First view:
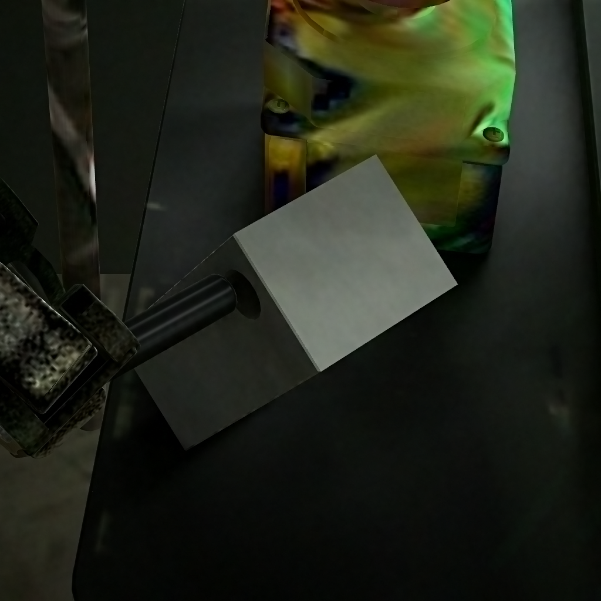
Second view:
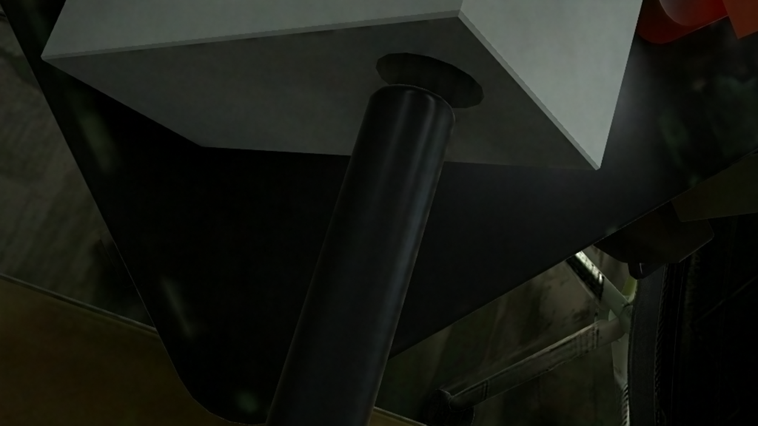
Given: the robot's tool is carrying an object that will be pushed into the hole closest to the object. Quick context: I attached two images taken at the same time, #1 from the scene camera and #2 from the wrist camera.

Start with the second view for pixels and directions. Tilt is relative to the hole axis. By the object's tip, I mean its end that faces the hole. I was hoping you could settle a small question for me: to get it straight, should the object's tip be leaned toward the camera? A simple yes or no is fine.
Yes

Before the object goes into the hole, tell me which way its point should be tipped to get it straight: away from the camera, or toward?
Toward

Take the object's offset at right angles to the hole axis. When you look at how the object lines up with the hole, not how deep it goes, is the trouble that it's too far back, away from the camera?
No

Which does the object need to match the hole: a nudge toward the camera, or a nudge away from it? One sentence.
It needs a nudge away from the camera.

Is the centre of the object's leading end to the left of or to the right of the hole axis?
Left

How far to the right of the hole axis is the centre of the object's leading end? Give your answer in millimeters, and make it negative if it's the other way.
-1.0

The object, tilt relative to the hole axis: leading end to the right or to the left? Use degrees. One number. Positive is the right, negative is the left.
-1

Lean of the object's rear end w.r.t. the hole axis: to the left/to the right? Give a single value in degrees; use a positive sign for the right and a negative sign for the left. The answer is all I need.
1
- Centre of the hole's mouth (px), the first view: (242,294)
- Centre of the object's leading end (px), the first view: (226,290)
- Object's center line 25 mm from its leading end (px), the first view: (147,335)
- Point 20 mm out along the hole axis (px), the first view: (180,331)
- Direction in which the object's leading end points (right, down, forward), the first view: [0.74, -0.43, 0.52]
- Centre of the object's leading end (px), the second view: (415,99)
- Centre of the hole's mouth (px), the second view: (429,82)
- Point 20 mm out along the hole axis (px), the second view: (381,231)
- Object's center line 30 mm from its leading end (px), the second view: (342,342)
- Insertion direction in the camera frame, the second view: [0.30, -0.93, 0.21]
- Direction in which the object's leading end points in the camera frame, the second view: [0.28, -0.93, 0.24]
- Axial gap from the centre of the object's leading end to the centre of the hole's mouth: 3.9 mm
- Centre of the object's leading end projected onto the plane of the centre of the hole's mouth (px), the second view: (424,70)
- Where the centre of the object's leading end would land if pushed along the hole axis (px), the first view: (238,283)
